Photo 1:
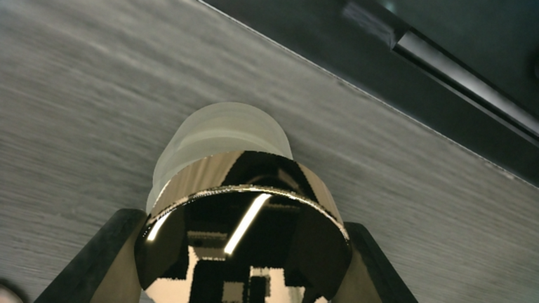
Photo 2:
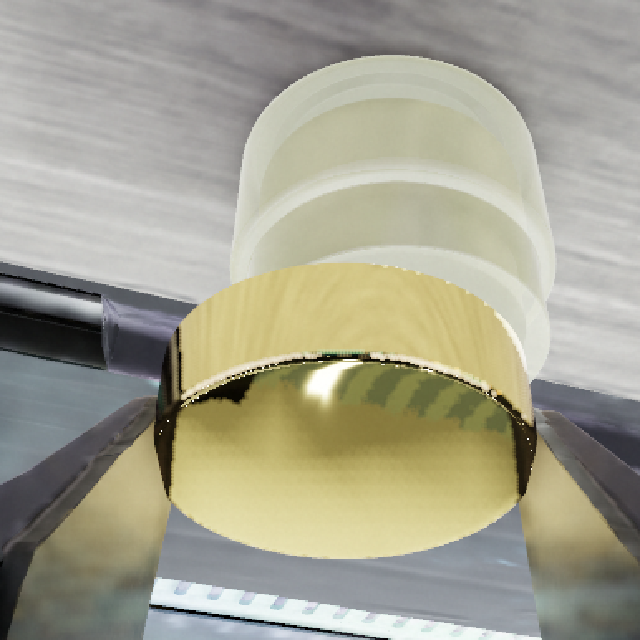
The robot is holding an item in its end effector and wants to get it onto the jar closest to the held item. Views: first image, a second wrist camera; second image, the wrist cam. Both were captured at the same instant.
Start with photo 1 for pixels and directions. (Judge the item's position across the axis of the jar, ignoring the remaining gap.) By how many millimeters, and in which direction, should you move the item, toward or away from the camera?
2.1 mm away from the camera

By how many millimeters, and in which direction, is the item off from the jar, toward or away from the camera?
2.1 mm toward the camera

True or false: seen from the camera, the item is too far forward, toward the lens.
True

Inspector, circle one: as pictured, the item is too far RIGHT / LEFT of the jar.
Right

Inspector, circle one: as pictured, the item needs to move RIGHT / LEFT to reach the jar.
Left
